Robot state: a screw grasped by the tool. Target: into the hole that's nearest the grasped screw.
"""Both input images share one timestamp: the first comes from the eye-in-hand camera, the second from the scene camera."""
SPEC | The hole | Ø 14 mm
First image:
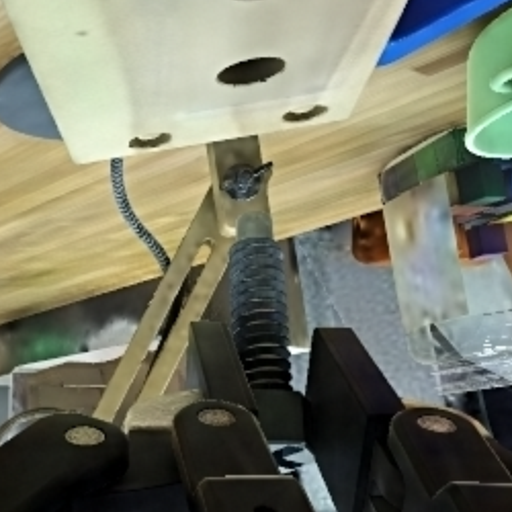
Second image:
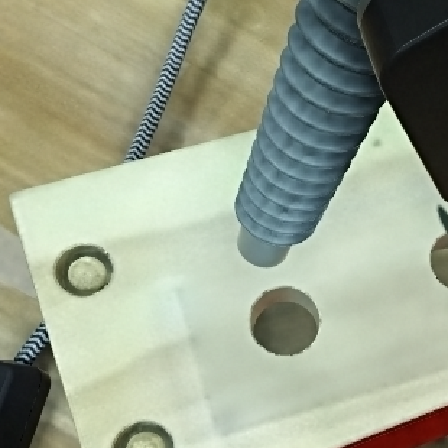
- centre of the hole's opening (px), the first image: [251, 72]
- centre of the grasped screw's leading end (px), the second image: [261, 248]
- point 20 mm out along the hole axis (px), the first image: [266, 166]
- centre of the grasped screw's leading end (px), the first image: [253, 219]
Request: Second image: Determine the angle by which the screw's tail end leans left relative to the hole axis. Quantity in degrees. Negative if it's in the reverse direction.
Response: -17.6
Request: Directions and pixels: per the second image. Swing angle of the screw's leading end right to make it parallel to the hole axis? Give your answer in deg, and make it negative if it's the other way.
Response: 17.6
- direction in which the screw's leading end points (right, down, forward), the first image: [0.03, -0.91, 0.42]
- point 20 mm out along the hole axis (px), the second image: [284, 289]
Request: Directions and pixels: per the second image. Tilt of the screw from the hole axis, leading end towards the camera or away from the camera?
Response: towards
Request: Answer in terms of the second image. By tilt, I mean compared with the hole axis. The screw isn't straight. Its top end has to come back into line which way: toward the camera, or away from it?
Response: toward
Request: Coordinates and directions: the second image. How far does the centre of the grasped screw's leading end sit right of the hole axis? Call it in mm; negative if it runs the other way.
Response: -3
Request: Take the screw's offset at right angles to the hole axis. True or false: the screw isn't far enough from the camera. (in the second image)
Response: False
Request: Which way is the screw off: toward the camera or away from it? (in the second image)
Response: Away from the camera, 3 mm.
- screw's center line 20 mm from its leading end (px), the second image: [303, 150]
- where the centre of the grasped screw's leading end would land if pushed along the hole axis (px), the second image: [269, 305]
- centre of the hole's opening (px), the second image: [285, 320]
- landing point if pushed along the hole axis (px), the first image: [231, 79]
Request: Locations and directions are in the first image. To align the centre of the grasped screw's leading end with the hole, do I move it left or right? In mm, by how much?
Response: 4 mm right
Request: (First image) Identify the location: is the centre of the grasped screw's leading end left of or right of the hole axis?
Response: left
